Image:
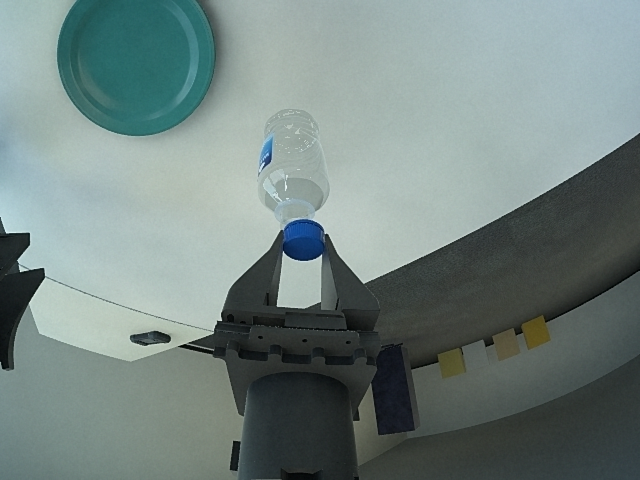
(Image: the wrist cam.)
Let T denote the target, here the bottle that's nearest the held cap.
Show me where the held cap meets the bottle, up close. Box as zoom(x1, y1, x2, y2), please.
zoom(240, 190, 340, 290)
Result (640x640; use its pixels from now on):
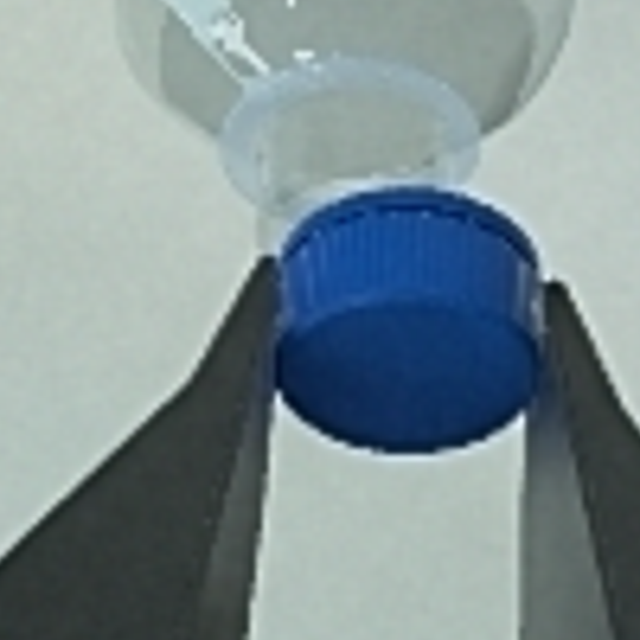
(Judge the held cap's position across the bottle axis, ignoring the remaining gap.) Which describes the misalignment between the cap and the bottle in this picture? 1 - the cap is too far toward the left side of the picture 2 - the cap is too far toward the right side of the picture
2
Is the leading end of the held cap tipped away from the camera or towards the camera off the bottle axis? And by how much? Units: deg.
Away, 5°
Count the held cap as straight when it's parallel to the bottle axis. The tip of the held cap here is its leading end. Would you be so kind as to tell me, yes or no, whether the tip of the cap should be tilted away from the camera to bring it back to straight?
No
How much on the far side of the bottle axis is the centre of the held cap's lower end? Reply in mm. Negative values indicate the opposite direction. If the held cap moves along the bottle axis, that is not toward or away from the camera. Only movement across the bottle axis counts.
-2.6
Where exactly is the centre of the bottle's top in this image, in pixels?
(355, 232)
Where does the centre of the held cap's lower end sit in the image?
(408, 275)
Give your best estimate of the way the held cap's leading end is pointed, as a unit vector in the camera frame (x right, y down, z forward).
[-0.03, -0.78, 0.63]
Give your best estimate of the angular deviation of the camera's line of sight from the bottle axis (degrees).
53°
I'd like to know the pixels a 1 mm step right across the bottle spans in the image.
8.5
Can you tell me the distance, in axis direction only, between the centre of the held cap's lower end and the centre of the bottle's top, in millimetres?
8.6 mm
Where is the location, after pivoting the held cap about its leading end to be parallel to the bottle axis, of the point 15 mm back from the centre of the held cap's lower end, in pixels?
(417, 387)
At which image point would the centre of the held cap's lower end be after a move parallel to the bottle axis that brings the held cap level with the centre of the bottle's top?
(404, 216)
